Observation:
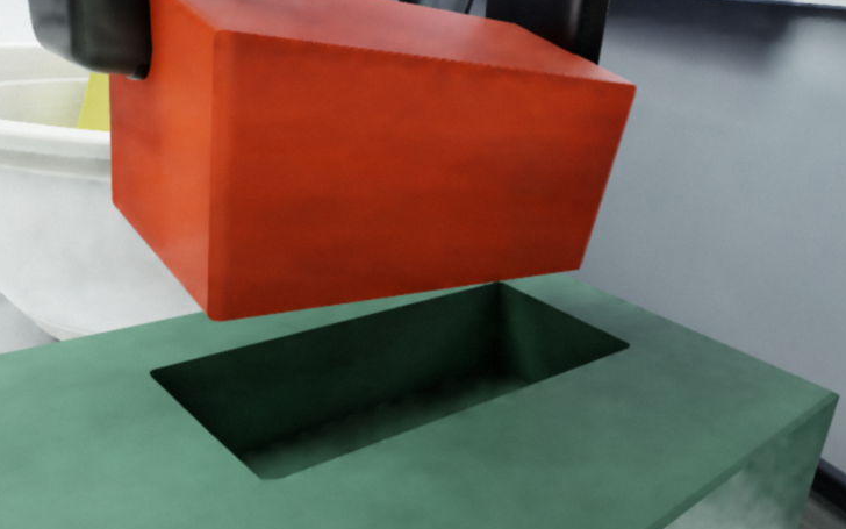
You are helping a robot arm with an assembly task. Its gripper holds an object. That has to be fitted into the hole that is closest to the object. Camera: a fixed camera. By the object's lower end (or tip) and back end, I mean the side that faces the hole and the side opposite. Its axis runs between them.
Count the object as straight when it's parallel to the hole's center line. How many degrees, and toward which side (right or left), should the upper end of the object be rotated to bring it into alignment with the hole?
9° to the left

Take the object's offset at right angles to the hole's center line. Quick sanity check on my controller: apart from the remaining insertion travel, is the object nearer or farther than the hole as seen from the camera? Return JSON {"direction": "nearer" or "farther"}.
{"direction": "farther"}

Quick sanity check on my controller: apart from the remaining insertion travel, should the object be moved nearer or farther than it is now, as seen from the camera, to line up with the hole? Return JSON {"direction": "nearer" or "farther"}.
{"direction": "nearer"}

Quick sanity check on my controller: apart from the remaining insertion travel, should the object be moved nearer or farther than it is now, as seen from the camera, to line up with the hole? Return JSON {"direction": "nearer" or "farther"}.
{"direction": "nearer"}

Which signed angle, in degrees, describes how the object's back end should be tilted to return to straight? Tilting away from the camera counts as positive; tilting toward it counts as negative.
+8°

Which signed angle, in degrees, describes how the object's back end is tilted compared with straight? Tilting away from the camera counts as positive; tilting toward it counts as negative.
-8°

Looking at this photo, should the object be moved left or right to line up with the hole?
It should be moved right.

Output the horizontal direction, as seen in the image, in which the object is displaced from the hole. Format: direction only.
left
